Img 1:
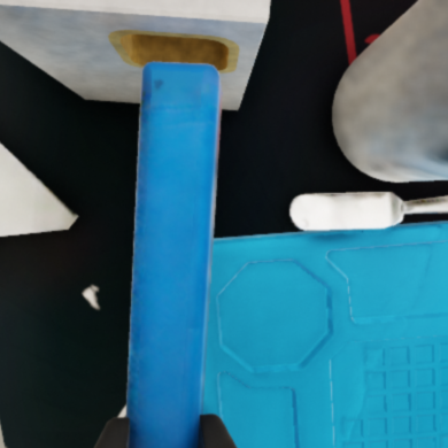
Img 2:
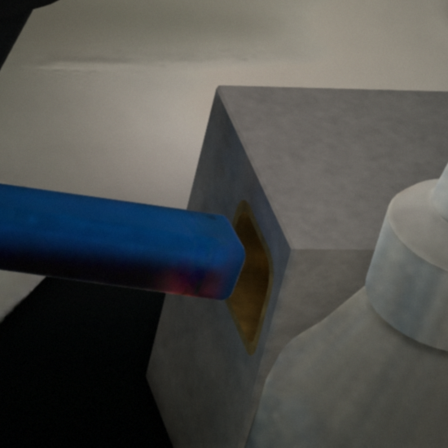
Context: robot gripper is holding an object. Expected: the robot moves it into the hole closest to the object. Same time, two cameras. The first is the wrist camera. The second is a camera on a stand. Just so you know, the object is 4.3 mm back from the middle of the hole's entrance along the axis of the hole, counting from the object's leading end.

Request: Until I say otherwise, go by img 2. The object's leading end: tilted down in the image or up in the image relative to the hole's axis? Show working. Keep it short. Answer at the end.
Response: Leading end at (232, 258)
30 mm back along its center line: (69, 236)
If it were straight, that would be at (60, 257)
The difference has a component of 21.0 px up in the image
At about 6.08 px/mm, that's 21.0 / 6.08 = 3.5 mm
Its tail end leans asin(3.5 / 30) = 7° that way, so its leading end points down in the image
Answer: Down
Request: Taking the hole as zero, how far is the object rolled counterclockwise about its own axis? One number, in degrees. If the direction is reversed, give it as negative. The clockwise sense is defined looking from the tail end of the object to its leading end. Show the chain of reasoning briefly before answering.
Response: Across its leading end, its midline runs from (221, 285) to (242, 231)
Matched to the hole, that would run from (221, 283) to (243, 233)
So it's rolled about 6° counterclockwise
Answer: 6
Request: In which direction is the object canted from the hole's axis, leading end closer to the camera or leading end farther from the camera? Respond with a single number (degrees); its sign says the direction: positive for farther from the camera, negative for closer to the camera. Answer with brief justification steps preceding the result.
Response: If it were straight, the object would be seen about 70° from end-on
It's seen about 64° from end-on
Its tail end leans 70 - 64 = 6° closer to the camera, so its leading end points farther from the camera
Answer: 6
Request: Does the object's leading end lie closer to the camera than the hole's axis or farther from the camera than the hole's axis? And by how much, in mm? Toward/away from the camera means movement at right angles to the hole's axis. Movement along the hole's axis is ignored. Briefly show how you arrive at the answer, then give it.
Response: Img 2: leading end at (232, 258), hole at (246, 275)
Img 1: leading end at (183, 70), hole at (176, 54)
Let g be the gap along the axis, d the offset away from img 2's camera, and s the offset downward in img 2
s ≈ -2.8 mm
In img 2 it looks 2.5 mm out along the axis: 0.94 g + 0.34 d = 2.5
In img 1 it looks 1.4 mm across the axis (right is positive): -0.73 d + 0.68 s = 1.4
Solving: g = 4.3 mm, d = -4.5 mm
Answer: 4.5 mm closer
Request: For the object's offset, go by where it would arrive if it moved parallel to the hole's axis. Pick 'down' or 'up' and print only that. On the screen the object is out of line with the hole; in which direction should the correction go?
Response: down
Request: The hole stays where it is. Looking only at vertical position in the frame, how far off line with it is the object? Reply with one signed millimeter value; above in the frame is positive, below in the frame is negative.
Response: +2.8 mm
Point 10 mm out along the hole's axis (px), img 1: (173, 109)
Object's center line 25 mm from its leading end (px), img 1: (176, 214)
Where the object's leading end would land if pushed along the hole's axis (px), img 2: (256, 258)
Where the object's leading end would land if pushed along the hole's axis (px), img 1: (185, 45)
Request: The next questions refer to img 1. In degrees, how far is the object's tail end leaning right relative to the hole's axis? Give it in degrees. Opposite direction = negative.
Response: 0
